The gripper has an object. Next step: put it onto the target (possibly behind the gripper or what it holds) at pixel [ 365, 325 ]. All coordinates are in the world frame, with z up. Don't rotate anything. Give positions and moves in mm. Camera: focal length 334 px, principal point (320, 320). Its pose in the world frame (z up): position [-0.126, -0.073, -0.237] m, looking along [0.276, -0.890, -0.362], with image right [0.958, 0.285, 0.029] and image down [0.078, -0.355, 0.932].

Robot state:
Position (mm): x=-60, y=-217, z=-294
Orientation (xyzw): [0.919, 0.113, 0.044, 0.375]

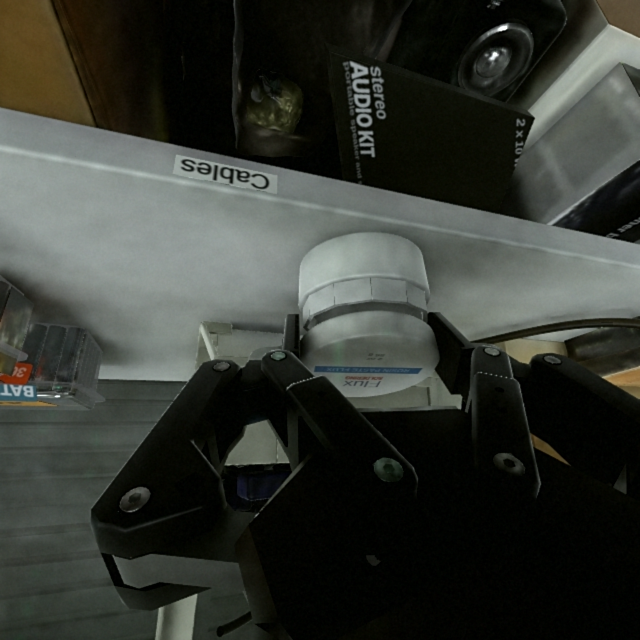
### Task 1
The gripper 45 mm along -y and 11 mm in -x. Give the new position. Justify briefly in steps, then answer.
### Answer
Now at x=-60, y=-217, z=-294
Move by x=-11, y=-45, z=0
x: -60 - 11 = -71
y: -217 - 45 = -262
z: -294 + 0 = -294
Answer: x=-71, y=-262, z=-294
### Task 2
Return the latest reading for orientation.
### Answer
[0.919, 0.113, 0.044, 0.375]
